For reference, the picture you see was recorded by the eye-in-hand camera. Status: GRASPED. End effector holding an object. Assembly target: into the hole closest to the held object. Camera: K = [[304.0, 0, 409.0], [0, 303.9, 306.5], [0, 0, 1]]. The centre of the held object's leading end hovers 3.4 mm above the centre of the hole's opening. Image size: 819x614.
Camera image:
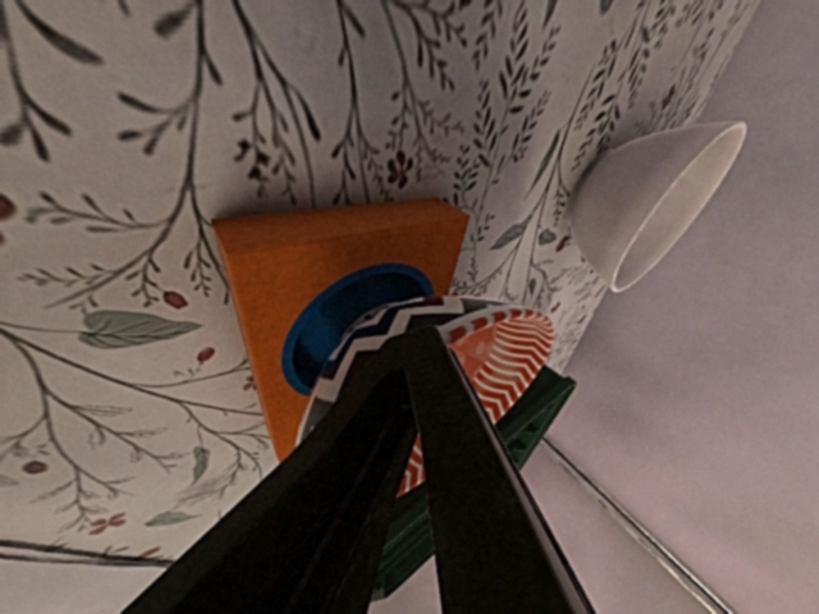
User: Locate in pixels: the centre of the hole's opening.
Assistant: (368, 337)
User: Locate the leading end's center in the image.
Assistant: (381, 340)
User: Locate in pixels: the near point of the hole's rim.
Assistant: (332, 294)
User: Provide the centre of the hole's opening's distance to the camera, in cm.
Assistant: 15.3 cm
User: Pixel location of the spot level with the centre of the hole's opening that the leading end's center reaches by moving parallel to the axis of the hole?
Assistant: (377, 336)
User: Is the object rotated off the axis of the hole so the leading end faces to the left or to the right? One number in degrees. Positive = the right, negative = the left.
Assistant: 3
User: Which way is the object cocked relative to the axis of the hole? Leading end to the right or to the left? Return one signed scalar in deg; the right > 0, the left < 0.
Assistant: 3
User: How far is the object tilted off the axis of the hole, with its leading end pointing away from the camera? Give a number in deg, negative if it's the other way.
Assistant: 0
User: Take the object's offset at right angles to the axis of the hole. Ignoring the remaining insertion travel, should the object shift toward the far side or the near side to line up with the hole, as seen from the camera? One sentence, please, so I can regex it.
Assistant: It should shift toward the near side.
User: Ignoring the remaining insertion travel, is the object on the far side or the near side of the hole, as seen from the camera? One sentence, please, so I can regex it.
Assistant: It is on the far side.
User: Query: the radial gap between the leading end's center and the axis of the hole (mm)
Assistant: 5.7
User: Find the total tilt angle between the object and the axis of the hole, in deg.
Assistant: 3
